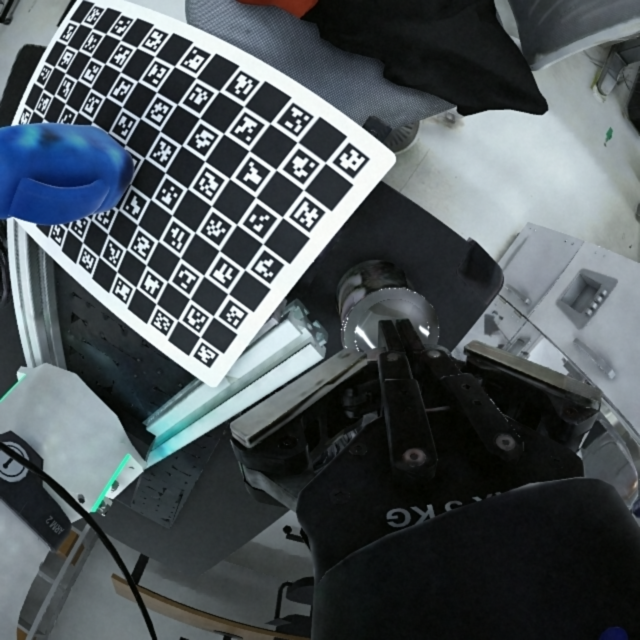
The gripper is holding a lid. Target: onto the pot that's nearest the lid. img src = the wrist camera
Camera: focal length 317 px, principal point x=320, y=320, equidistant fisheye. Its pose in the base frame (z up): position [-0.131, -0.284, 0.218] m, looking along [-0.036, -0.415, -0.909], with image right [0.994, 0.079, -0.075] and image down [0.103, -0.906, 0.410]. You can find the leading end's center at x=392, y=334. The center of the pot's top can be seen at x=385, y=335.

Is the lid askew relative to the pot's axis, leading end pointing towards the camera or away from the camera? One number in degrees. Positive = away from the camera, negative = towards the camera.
4.4

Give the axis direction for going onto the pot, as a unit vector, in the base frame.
[0.00, 0.00, -1.00]

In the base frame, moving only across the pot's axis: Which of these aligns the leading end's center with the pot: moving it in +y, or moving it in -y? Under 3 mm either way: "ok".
-y

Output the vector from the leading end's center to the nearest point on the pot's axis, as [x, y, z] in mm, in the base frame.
[-1.1, -7.6, 0.0]

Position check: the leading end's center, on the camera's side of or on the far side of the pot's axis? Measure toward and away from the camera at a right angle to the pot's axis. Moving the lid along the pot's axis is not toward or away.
camera's side

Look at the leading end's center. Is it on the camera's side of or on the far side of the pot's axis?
camera's side

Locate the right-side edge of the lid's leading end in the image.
x=438, y=321

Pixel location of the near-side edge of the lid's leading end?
x=379, y=288

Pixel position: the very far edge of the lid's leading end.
x=402, y=374

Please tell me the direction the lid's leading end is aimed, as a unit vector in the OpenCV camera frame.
[0.08, -0.34, 0.94]

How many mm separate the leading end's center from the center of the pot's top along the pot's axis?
13.2 mm

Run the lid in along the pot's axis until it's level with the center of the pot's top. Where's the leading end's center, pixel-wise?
x=389, y=324

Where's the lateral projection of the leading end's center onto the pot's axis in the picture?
x=387, y=345
